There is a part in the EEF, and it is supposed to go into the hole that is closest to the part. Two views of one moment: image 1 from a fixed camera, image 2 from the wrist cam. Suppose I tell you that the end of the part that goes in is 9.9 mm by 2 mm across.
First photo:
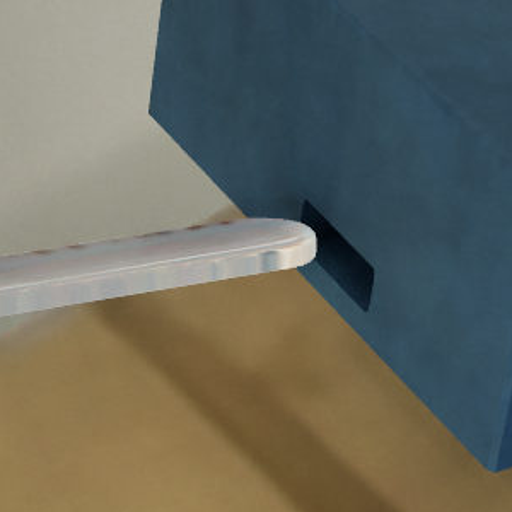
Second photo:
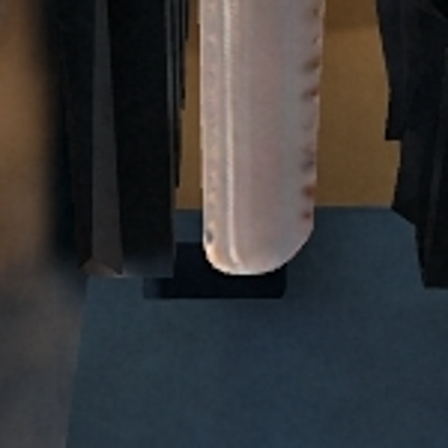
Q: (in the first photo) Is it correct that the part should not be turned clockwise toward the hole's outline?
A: No

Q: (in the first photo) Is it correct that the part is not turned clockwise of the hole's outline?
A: Yes

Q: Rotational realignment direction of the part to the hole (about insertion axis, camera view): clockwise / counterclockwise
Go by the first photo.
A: clockwise

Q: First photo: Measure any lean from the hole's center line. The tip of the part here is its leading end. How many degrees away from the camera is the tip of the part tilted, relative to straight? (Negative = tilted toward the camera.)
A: -6°

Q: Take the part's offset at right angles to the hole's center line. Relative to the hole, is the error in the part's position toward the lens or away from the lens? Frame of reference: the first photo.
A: Away from the lens

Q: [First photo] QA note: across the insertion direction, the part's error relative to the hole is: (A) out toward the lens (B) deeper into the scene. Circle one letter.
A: B

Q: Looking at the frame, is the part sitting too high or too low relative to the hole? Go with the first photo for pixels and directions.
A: Too high

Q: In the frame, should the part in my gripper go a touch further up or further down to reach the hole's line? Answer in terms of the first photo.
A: down

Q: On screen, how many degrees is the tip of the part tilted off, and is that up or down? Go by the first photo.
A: 4°, down

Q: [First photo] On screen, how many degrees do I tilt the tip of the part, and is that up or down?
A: 4°, up

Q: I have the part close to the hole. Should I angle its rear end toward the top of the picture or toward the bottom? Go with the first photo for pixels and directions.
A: Bottom
